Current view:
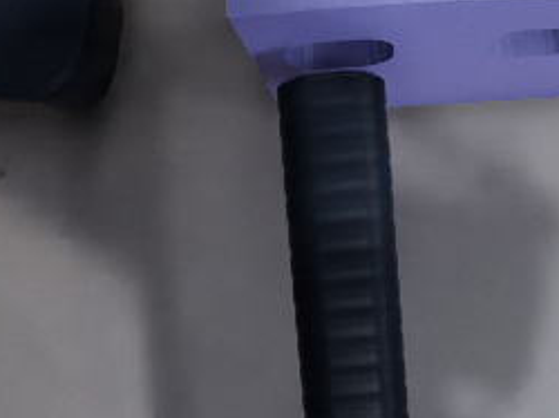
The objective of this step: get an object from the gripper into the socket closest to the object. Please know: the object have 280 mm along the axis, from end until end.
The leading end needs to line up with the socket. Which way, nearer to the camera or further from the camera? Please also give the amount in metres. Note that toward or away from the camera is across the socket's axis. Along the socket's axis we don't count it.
0.0031 m further

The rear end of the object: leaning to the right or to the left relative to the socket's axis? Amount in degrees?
1° right

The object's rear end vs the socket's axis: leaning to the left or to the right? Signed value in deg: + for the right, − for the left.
1
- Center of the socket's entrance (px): (340, 55)
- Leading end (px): (330, 80)
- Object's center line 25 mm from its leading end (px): (337, 172)
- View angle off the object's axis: 75°

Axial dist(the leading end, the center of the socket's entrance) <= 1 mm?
No
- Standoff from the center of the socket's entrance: 0.0078 m
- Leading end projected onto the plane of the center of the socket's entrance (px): (328, 52)
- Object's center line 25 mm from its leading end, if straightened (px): (336, 171)
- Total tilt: 2°
